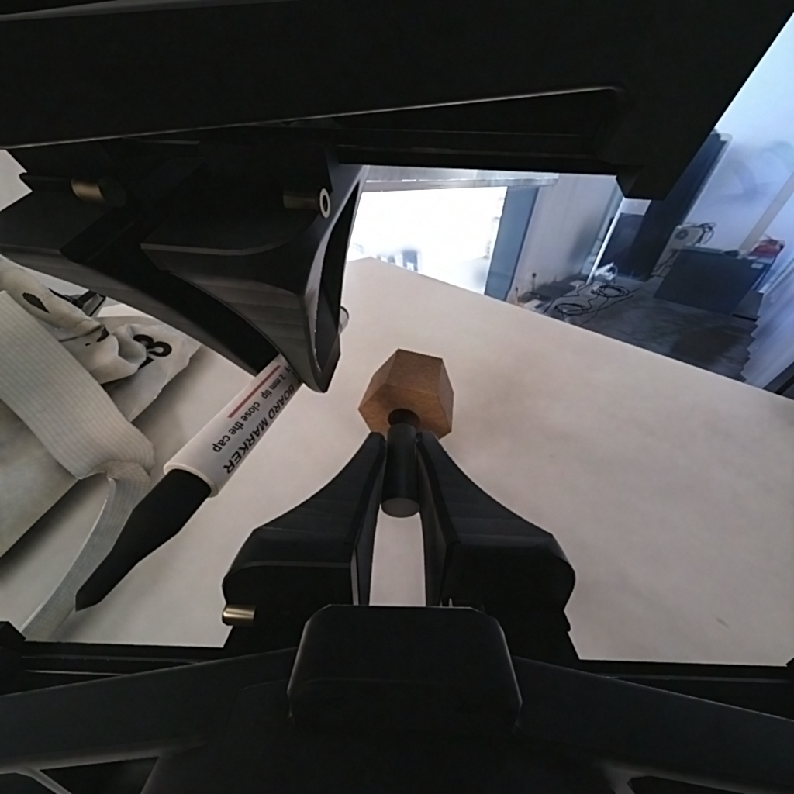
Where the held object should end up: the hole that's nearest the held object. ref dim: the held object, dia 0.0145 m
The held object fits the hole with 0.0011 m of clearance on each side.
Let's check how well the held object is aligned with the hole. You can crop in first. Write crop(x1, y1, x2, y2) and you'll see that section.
crop(290, 340, 490, 540)
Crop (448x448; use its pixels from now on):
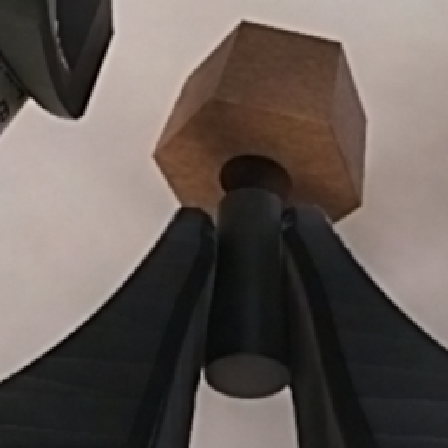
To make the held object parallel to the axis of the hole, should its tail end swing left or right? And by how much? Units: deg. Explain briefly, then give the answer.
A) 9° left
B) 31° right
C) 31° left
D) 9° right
Leading end at [250, 212]
30 mm back along its center line: [247, 347]
If it were straight, that would be at [218, 343]
The difference has a component of 29.1 px right
At about 6.06 px/mm, that's 29.1 / 6.06 = 4.8 mm
Its tail end leans asin(4.8 / 30) = 9° that way, so its leading end points left
Final answer: A
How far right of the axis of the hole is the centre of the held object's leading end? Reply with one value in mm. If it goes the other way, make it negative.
+0.6
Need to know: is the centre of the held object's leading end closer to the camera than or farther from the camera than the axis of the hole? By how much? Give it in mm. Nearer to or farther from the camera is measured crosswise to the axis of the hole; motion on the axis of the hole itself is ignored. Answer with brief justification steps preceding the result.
Leading end at [250, 212], hole at [255, 182]
Gap along the axis ≈ 14.3 mm
Pushed straight in, it lands at [262, 165]
Its miss has a component of 18.5 px closer to the camera
Scale that way ≈ 3.26 px/mm
Offset = 18.5 / 3.26 = 5.7 mm
Final answer: 5.7 mm closer
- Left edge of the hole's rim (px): [219, 173]
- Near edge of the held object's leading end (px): [257, 187]
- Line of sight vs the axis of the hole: 45°
